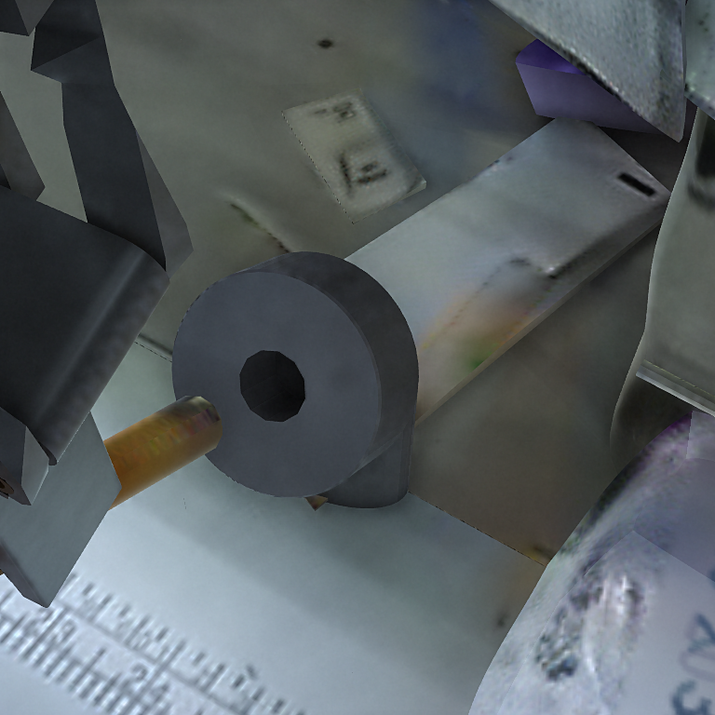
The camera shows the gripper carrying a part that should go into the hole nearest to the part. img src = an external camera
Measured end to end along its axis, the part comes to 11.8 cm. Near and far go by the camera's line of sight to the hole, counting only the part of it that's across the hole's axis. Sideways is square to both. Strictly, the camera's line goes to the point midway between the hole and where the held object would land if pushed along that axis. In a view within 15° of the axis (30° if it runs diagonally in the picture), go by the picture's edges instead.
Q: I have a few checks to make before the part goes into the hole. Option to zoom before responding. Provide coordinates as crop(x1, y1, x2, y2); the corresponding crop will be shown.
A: crop(70, 250, 400, 580)
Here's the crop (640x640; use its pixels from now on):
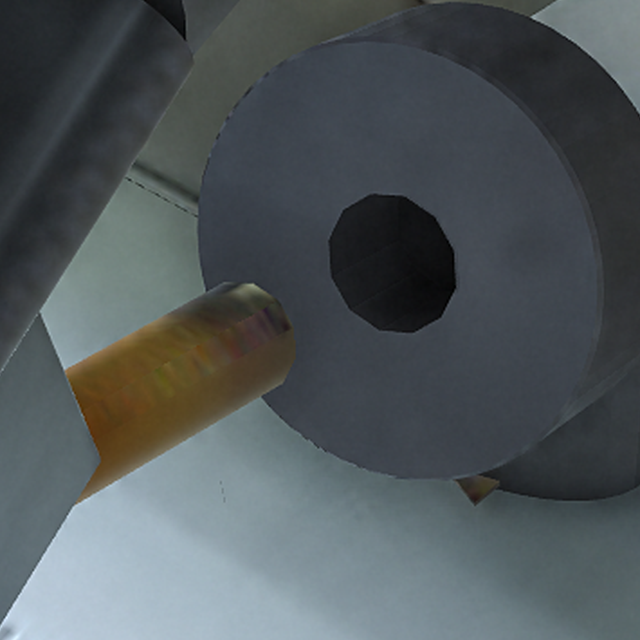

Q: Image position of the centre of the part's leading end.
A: (247, 336)

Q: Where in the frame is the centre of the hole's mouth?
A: (391, 263)

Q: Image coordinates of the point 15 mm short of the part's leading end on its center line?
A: (176, 376)

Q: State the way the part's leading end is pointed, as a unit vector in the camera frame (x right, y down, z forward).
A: [0.35, -0.21, 0.91]

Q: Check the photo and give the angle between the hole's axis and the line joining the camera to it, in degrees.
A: 32.4

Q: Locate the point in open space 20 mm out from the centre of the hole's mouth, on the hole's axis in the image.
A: (299, 314)

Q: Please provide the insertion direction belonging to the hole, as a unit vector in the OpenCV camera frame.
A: [0.42, -0.24, 0.87]

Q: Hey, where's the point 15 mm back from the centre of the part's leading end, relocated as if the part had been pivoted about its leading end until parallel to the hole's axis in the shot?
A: (165, 381)

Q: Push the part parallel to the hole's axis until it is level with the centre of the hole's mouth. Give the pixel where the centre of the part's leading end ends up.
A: (408, 247)

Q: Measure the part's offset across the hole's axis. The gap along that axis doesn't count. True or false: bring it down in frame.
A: True

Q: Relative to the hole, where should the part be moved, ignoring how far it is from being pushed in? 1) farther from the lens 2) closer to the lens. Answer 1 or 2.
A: 1

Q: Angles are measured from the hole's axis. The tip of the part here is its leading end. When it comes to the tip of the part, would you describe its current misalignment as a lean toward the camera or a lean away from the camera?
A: Away

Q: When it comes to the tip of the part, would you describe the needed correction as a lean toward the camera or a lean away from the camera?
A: Toward
